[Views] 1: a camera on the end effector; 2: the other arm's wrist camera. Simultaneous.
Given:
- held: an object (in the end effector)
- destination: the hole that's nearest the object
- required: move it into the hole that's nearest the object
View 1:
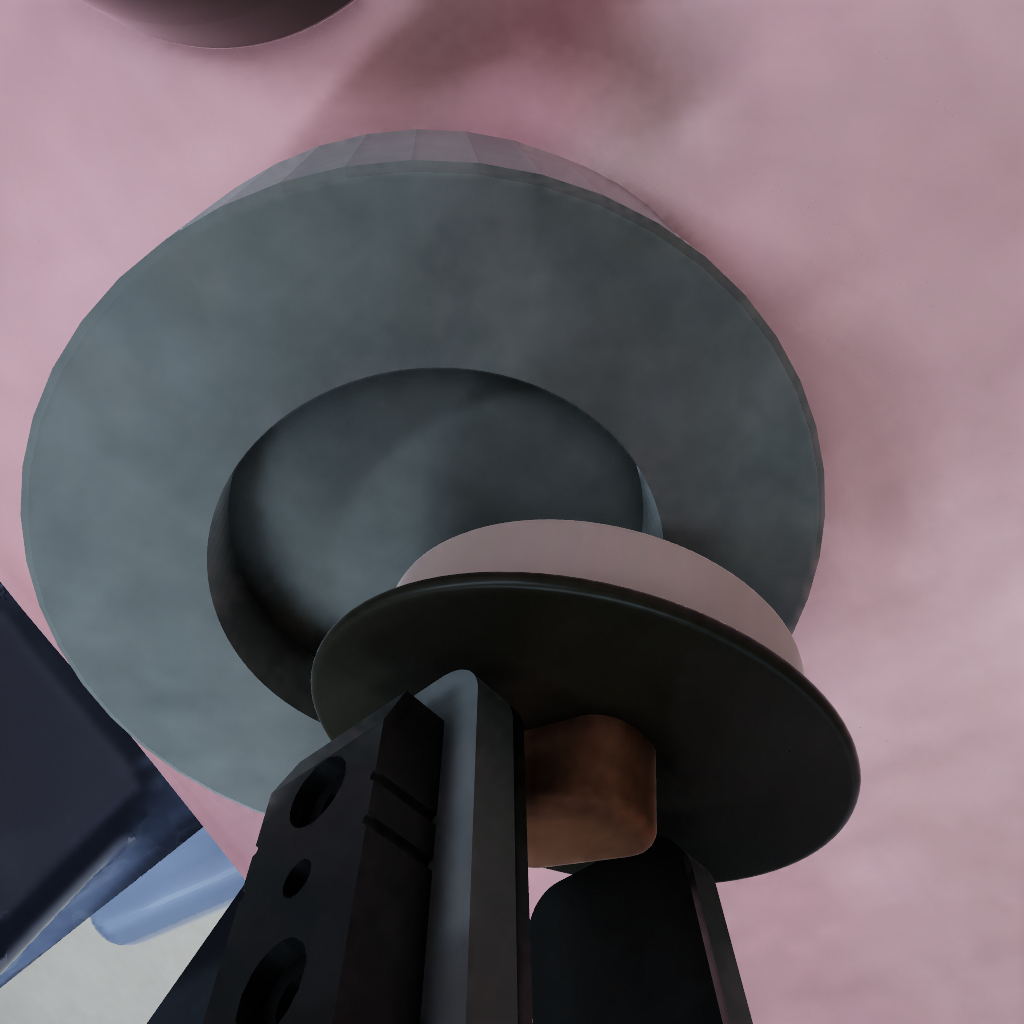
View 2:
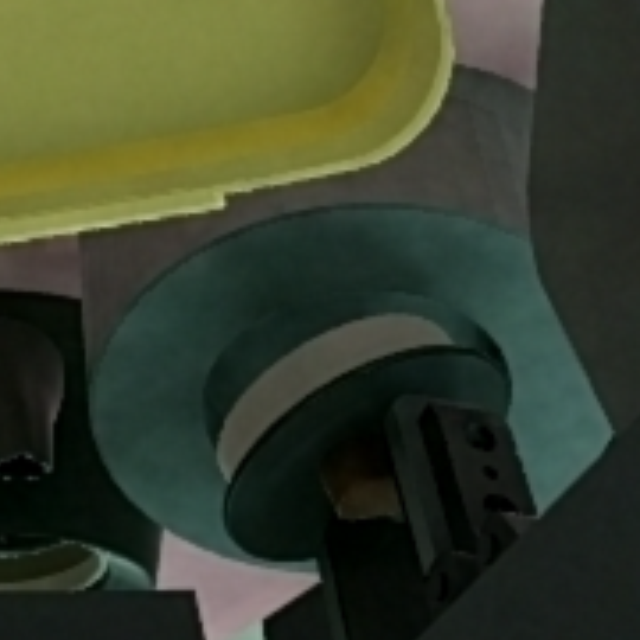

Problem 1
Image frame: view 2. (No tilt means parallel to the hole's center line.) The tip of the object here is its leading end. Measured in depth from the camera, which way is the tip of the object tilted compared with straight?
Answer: Toward the camera
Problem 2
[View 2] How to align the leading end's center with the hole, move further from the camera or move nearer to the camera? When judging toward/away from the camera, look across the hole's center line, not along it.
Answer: Further
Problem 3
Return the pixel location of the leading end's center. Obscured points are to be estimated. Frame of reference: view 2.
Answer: [333, 402]
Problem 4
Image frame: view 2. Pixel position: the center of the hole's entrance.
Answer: [356, 400]
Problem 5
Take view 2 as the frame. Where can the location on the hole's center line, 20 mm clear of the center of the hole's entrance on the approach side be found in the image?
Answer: [370, 479]
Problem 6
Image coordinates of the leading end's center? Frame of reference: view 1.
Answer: [587, 663]
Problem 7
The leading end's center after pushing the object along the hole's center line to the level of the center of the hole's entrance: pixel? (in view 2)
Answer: [323, 343]
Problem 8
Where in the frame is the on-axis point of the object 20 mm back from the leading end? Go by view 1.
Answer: [556, 818]
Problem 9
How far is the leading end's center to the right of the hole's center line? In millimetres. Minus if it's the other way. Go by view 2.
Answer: -4.3
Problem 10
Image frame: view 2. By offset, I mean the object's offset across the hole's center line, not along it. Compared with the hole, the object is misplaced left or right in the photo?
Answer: Left
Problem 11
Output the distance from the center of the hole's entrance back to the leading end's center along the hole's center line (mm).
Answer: 15.2 mm
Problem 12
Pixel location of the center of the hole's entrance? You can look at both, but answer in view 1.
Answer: [441, 583]
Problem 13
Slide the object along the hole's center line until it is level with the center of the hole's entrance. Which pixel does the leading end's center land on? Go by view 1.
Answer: [569, 591]
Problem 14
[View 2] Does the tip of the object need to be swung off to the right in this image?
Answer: Yes.
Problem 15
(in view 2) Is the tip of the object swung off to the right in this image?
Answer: No.
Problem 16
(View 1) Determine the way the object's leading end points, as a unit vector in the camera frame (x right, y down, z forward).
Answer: [0.23, -0.69, 0.69]
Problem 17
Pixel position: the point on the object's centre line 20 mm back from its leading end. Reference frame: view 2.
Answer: [386, 486]
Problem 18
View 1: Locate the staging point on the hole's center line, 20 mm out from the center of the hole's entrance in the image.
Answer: [443, 683]
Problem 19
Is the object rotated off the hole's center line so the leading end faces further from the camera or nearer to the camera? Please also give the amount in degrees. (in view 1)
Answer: Nearer, 13 deg
